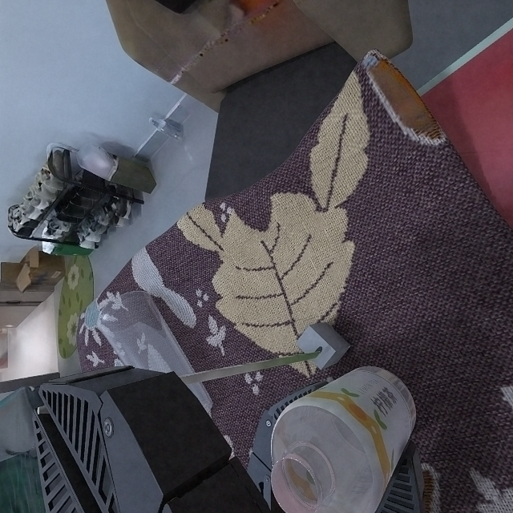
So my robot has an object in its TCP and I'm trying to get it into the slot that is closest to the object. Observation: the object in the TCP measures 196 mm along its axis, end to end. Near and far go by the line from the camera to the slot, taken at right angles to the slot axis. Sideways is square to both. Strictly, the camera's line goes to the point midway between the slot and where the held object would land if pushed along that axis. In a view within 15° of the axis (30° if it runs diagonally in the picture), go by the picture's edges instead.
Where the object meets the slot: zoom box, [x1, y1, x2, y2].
[260, 290, 360, 390]
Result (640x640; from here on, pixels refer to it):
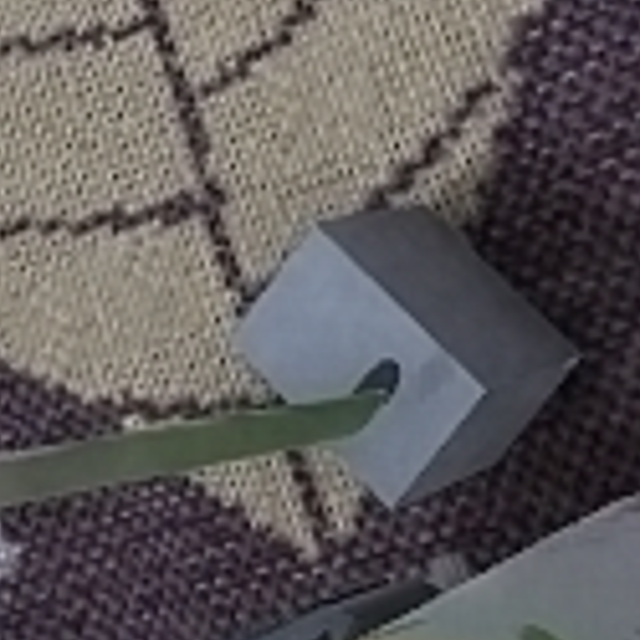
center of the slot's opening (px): (374, 391)
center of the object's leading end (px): (368, 413)
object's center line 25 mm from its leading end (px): (260, 435)
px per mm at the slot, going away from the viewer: 6.5
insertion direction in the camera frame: [0.59, 0.11, 0.80]
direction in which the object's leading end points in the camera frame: [0.69, 0.13, 0.72]
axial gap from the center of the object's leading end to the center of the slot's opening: 9.3 mm
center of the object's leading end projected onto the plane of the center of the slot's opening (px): (397, 403)
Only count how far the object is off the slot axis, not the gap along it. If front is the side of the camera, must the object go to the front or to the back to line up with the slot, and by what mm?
To the back, 2.7 mm.
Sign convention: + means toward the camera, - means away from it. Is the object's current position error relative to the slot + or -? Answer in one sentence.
The error is +.
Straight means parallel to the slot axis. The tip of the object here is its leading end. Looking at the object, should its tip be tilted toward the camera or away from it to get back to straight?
away
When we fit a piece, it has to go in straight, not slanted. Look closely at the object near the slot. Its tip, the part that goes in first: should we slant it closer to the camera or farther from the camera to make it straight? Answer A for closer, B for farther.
B
